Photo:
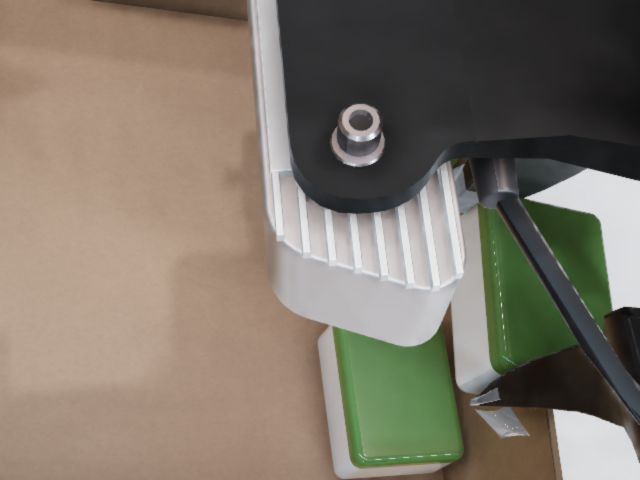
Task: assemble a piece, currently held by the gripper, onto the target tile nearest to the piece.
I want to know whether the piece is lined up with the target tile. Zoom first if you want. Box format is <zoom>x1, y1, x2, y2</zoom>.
<zoom>270, 110, 640, 480</zoom>
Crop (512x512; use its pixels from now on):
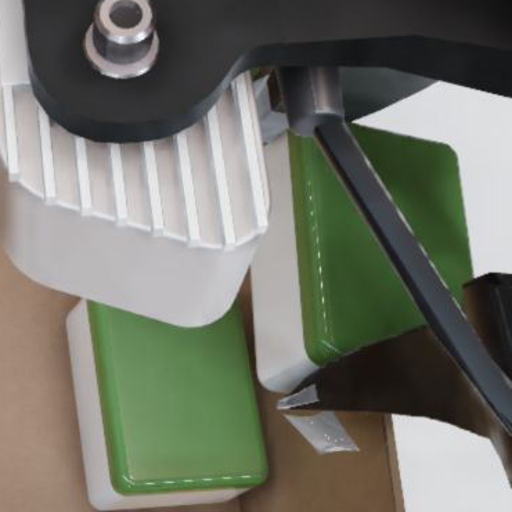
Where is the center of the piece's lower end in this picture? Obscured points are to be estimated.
[324, 285]
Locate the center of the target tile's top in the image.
[182, 378]
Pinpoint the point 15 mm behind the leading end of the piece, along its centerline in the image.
[373, 255]
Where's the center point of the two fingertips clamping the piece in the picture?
[300, 265]
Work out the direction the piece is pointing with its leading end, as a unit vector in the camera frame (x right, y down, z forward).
[-0.40, 0.40, 0.83]
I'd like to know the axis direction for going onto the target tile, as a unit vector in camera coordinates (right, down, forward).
[-0.30, 0.40, 0.87]
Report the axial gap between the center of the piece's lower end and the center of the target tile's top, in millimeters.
45.2 mm
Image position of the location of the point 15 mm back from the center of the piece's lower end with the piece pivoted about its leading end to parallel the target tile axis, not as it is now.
[364, 255]
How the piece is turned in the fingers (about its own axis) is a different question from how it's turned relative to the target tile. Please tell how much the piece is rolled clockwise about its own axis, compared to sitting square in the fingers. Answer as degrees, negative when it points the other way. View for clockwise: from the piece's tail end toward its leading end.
+6
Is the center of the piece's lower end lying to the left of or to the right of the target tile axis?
right
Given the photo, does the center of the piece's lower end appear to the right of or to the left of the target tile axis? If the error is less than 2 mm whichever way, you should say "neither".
right
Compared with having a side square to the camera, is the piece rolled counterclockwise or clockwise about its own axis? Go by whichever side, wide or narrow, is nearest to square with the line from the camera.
clockwise
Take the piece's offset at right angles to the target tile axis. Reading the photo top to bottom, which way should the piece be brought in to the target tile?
Toward the bottom
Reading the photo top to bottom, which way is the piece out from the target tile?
Toward the top
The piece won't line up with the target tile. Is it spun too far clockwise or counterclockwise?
It's spun 7° too far clockwise.
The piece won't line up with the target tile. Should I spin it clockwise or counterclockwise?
Spin it 7° counterclockwise.
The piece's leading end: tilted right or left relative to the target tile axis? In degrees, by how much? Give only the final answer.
left, 7°
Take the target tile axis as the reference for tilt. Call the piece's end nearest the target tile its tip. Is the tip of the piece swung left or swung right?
It's swung left.
